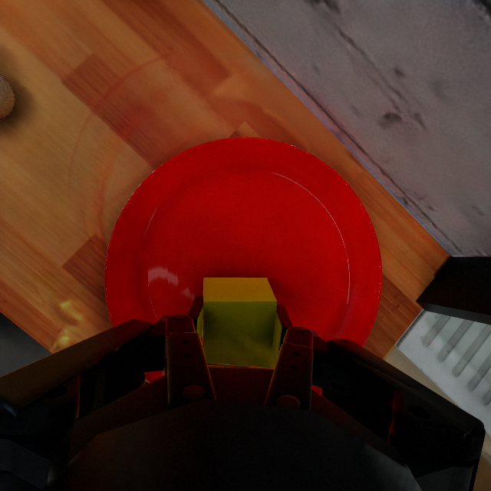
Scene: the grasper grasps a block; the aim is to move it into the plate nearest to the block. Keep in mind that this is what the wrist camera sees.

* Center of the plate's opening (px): (253, 275)
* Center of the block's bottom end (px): (234, 308)
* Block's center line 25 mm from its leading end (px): (240, 319)
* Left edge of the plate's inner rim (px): (107, 277)
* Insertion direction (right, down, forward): [-0.14, 0.02, 0.99]
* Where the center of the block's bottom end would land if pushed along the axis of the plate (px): (234, 307)
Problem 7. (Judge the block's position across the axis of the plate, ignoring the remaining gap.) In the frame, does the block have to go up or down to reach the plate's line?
It has to go up in the frame.
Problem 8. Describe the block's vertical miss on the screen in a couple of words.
Too far down
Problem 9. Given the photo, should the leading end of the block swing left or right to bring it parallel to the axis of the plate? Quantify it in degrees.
Right, 1°
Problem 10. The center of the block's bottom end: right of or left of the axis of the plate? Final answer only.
Left
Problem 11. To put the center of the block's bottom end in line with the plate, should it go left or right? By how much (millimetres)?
Right, 12.2 mm
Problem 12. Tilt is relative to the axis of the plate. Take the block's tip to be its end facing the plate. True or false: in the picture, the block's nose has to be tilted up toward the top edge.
False
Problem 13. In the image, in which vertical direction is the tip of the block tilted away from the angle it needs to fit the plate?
Up
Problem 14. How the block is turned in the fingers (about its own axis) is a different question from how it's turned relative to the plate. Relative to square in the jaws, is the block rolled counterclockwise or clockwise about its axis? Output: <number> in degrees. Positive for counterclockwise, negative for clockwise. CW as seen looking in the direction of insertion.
4
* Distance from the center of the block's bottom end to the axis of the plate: 23.9 mm
